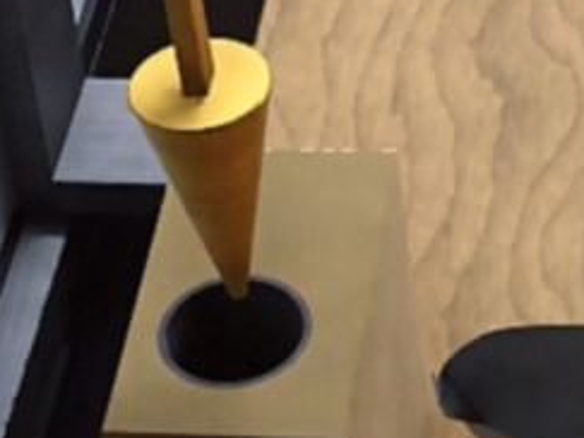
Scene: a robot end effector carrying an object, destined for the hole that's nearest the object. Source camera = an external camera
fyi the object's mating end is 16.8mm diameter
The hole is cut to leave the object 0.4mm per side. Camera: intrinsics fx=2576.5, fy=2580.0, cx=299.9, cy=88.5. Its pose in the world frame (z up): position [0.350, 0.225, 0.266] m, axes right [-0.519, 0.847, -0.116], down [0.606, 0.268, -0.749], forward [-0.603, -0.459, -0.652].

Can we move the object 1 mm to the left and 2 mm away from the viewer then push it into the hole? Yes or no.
Yes. It's already straight, so go ahead.
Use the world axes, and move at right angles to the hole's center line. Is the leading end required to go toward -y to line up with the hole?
Yes
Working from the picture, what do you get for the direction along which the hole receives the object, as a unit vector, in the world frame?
[0.00, 0.00, -1.00]
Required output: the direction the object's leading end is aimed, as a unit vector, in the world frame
[0.02, 0.02, -1.00]
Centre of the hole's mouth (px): (234, 330)
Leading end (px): (239, 295)
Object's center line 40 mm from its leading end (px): (191, 42)
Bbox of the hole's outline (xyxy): [165, 279, 304, 382]
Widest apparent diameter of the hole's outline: 141 px
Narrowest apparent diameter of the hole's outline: 101 px
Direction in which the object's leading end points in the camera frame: [0.12, 0.77, 0.63]
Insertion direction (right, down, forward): [0.12, 0.75, 0.65]
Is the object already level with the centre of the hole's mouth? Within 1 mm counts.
No
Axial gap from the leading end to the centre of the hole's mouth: 8 mm
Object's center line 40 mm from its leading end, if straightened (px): (192, 48)
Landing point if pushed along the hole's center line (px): (247, 338)
